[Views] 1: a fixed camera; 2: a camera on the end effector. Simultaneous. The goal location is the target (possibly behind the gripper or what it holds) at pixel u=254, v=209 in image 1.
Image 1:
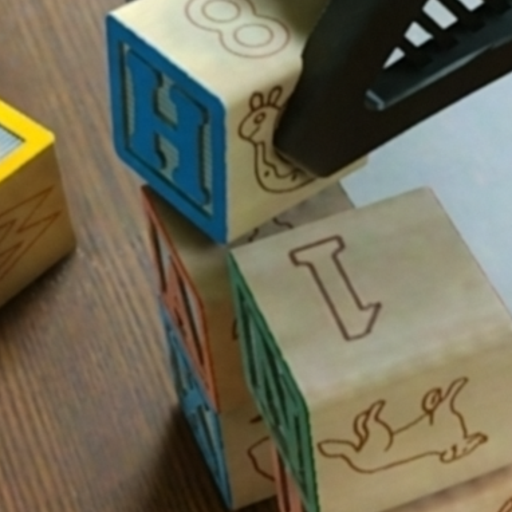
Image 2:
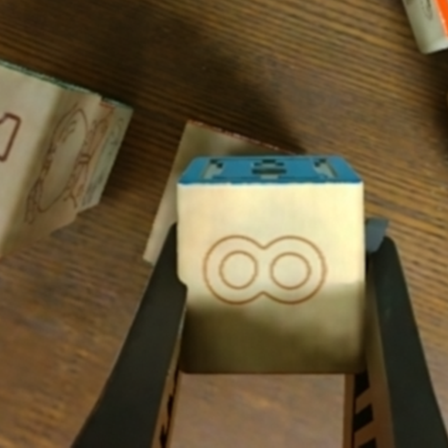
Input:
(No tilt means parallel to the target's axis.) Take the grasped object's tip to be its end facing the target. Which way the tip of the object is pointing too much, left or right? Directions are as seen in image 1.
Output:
It points too much to the left.
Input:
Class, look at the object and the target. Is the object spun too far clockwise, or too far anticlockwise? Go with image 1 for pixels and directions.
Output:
anticlockwise
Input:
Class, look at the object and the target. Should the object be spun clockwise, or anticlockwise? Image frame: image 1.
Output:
clockwise
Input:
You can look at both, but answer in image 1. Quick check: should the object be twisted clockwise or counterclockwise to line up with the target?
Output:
clockwise
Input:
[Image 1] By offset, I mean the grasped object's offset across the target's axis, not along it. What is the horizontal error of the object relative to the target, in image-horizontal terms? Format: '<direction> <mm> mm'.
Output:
left 1.3 mm
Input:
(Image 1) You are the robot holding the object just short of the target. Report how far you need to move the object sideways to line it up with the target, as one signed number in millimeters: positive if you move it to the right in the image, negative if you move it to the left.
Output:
+1.3 mm
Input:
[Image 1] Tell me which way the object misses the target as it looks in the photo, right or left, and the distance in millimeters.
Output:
Left, 1.3 millimeters
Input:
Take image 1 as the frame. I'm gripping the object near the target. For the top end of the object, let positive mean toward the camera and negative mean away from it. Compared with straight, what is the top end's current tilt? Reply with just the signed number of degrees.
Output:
-3
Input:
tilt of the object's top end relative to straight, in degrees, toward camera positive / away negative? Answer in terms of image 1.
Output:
-3°
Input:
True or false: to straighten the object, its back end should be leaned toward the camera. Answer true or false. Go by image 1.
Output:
true
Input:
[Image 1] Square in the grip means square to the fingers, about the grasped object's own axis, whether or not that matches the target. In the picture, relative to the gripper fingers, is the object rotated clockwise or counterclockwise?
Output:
It's rotated counterclockwise.
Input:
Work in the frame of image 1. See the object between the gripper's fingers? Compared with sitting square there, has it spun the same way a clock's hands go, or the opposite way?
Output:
It has spun the opposite way to a clock's hands, by 5°.
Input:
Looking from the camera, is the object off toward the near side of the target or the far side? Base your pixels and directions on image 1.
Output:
Far side
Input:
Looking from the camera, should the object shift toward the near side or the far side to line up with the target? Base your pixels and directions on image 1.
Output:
Near side
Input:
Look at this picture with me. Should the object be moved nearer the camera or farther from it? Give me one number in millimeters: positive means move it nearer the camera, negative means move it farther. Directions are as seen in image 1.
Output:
+8.1 mm
